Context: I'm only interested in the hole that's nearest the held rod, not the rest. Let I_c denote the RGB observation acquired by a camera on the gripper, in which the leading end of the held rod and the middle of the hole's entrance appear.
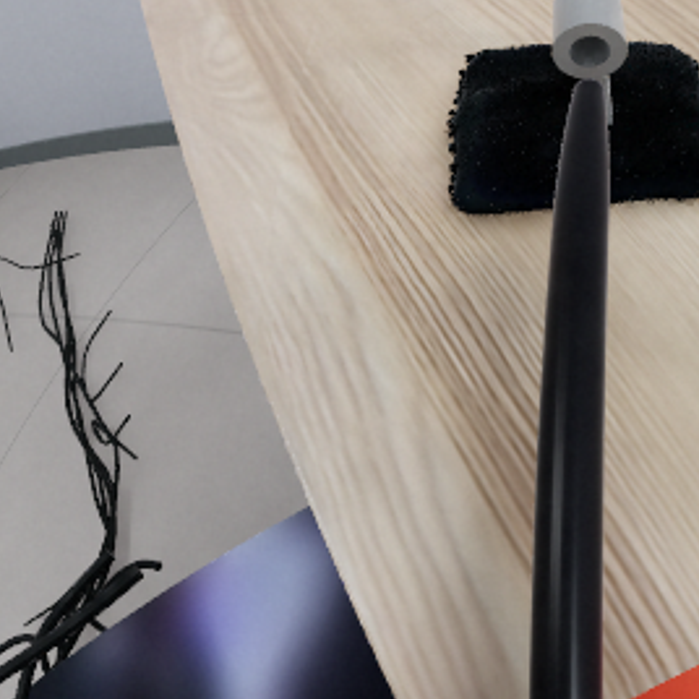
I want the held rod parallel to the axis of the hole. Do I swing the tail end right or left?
Right
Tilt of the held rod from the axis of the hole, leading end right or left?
Right
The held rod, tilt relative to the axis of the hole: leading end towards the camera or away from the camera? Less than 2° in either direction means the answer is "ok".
Towards
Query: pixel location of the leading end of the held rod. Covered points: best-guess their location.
(589, 85)
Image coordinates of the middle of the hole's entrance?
(589, 51)
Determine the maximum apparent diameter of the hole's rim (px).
41 px
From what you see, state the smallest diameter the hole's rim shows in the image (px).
31 px
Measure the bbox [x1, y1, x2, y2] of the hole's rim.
[569, 36, 610, 67]
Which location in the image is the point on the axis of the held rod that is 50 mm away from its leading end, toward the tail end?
(580, 205)
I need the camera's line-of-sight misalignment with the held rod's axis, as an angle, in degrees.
33°
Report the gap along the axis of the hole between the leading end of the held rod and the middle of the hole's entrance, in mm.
21.2 mm
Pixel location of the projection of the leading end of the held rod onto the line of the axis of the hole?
(591, 85)
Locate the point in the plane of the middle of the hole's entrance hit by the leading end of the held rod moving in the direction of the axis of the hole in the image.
(587, 52)
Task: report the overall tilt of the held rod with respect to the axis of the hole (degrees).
5°
